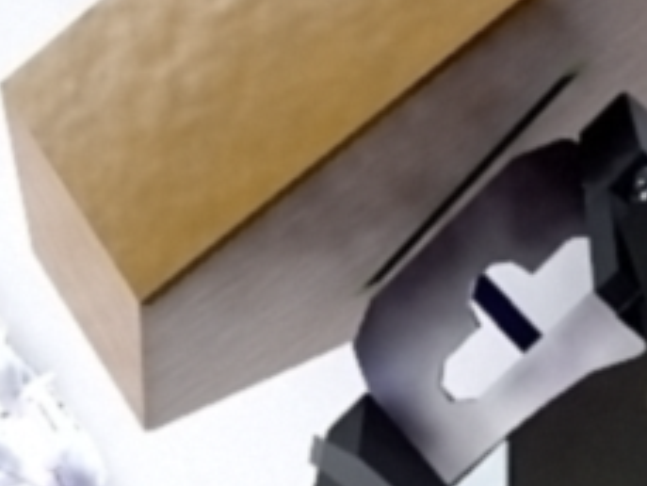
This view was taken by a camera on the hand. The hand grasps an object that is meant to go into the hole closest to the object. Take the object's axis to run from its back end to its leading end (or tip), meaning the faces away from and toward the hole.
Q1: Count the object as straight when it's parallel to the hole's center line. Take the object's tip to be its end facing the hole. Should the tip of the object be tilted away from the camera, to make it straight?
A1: Yes
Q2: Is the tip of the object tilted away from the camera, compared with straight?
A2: No
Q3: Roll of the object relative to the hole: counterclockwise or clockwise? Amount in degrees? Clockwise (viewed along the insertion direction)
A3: 20° clockwise
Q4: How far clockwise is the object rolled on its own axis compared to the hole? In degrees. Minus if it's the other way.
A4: +20
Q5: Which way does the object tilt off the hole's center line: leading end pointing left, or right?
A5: Left
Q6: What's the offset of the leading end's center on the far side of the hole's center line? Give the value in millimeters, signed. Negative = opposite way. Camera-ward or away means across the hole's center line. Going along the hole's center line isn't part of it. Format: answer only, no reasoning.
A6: -1.5
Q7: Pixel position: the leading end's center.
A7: (443, 228)
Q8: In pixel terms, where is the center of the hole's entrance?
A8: (464, 186)
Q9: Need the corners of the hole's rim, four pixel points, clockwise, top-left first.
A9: (560, 77), (580, 71), (380, 281), (360, 289)
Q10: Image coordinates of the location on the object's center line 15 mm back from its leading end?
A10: (531, 329)
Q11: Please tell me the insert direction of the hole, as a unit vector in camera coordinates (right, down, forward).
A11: [-0.56, -0.78, 0.28]
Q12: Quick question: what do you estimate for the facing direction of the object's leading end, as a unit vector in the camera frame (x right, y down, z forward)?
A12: [-0.65, -0.72, 0.23]
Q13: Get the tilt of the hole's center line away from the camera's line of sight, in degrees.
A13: 77
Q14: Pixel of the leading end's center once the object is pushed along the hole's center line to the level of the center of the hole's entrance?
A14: (428, 208)
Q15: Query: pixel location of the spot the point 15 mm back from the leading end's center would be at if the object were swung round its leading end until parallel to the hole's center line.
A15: (520, 337)
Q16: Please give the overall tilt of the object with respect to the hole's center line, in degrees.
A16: 7
